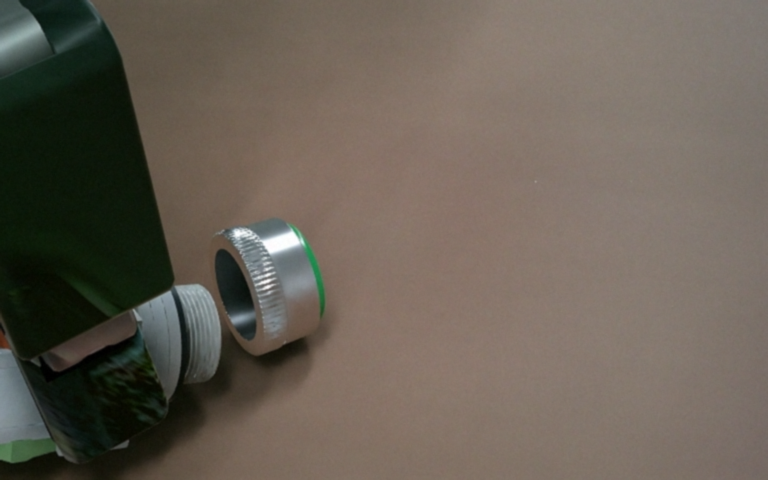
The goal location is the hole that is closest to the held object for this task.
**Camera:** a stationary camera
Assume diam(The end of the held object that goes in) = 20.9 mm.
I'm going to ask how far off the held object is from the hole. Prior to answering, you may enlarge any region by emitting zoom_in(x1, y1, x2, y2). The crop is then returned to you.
zoom_in(0, 50, 430, 480)
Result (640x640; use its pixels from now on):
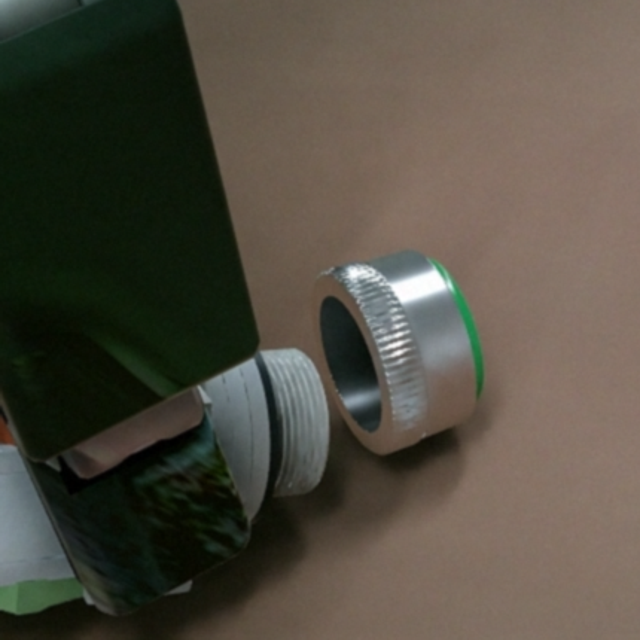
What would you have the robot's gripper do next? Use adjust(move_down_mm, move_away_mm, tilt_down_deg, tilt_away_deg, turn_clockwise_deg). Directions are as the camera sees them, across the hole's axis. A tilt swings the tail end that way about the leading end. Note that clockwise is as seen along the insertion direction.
adjust(-5.4, 4.1, 13, 8, 0)
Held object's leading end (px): (300, 420)
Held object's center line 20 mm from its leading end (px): (166, 433)
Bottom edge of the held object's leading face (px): (308, 493)
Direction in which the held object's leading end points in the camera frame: [0.86, -0.05, 0.51]
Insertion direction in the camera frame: [0.86, -0.29, 0.41]
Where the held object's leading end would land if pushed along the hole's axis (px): (370, 396)
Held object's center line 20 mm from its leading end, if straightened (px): (168, 466)
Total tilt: 15°
